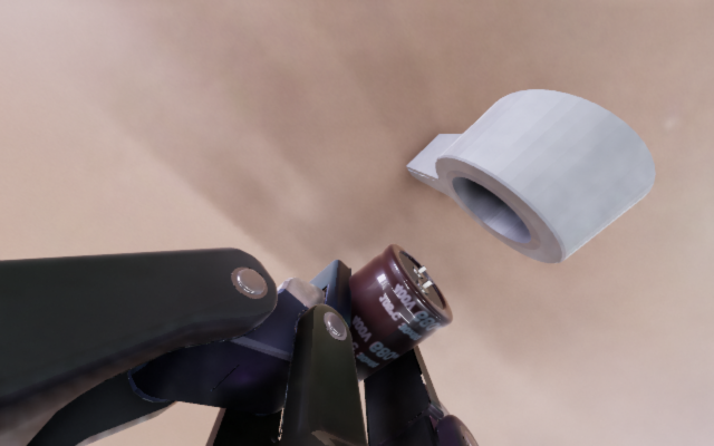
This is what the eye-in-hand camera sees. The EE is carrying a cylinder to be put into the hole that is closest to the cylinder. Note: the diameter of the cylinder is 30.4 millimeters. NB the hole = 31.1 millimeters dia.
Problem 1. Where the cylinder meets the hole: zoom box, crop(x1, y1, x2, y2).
crop(280, 96, 630, 446)
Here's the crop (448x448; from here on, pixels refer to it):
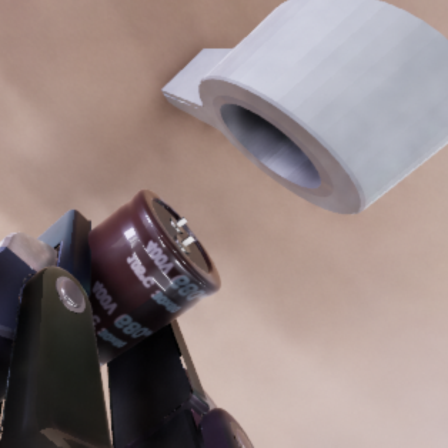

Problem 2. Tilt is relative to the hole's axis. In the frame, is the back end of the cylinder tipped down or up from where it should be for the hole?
up

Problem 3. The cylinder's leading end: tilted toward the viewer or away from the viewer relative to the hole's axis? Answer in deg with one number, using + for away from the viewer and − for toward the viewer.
-7

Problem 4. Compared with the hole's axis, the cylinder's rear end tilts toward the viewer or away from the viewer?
away

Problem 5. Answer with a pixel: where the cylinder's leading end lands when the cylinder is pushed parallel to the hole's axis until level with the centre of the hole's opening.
(280, 147)

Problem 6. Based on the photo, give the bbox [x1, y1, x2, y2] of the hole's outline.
[220, 103, 320, 188]

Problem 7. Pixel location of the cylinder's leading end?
(189, 227)

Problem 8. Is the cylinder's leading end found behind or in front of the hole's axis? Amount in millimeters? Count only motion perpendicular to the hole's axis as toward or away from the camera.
7.1 mm in front

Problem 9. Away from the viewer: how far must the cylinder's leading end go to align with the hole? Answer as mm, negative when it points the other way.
7.1

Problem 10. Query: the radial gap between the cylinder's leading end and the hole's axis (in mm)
7.7
